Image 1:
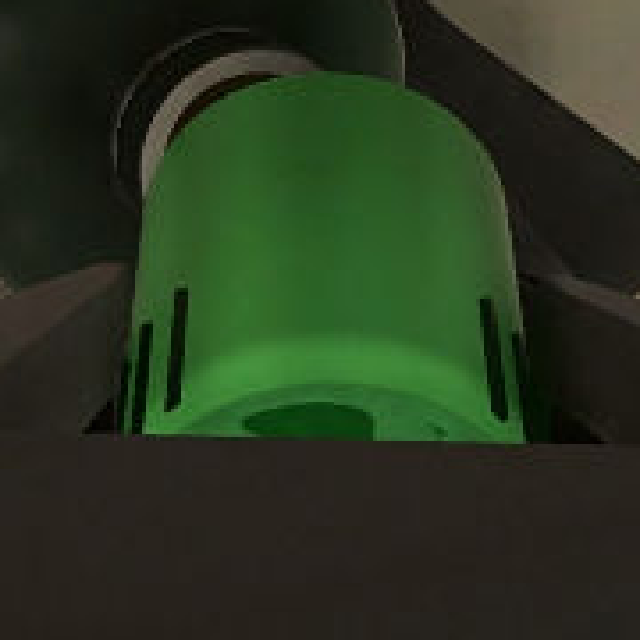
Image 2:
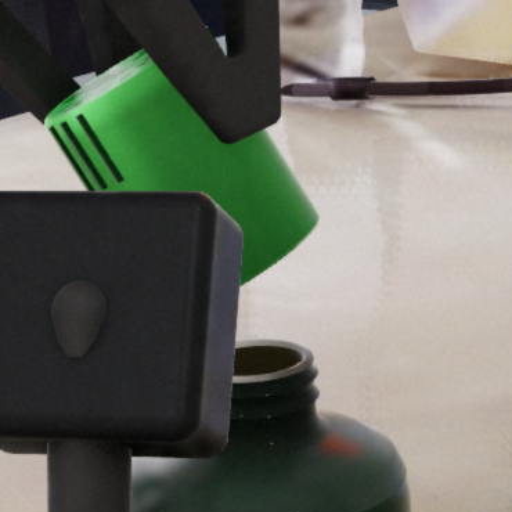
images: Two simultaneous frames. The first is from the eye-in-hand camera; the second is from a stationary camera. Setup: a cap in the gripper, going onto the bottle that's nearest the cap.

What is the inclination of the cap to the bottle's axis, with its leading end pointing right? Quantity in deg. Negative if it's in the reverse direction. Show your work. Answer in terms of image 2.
Leading end at [242, 264]
30 mm back along its center line: [162, 137]
If it were straight, that would be at [230, 117]
The difference has a component of 69.6 px left
At about 5.1 px/mm, that's 69.6 / 5.1 = 13.6 mm
Its tail end leans asin(13.6 / 30) = 27° that way, so its leading end points right
So: 27
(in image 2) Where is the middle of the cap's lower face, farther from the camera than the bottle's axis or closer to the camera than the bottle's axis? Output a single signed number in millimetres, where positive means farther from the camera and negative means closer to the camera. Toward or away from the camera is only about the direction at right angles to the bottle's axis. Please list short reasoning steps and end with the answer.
Image 2: leading end at [242, 264], bottle at [252, 357]
Image 1: leading end at [325, 225], bottle at [254, 165]
Let g be the gap along the axis, d the offset away from image 2's camera, and s the offset to the right in image 2
s ≈ -0.5 mm
In image 2 it looks 18.8 mm out along the axis: 0.95 g + 0.32 d = 18.8
In image 1 it looks 9.3 mm out along the axis: 0.44 g - 0.9 d + 0.04 s = 9.3
Solving: g = 20.0 mm, d = -0.6 mm
So: -0.6
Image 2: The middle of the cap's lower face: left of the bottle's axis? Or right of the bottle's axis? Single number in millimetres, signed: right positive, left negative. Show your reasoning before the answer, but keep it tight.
Leading end at [242, 264], bottle at [252, 357]
Gap along the axis ≈ 20.1 mm
Pushed straight on, it lands at [249, 358]
Its miss has a component of 2.3 px left
Scale that way ≈ 4.94 px/mm
Offset = 2.3 / 4.94 = 0.5 mm
So: -0.5
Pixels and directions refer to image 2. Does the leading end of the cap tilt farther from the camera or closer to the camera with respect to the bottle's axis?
closer
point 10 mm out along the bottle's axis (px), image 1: [287, 190]
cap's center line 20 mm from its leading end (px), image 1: [326, 350]
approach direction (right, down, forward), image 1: [-0.38, -0.29, 0.88]
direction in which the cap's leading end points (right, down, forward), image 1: [-0.01, -0.57, 0.82]
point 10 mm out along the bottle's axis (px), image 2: [248, 310]
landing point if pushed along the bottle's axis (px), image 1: [256, 172]
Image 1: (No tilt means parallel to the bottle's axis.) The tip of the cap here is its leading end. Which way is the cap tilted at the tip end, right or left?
Right
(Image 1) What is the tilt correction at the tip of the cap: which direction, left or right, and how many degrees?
Left, 21°
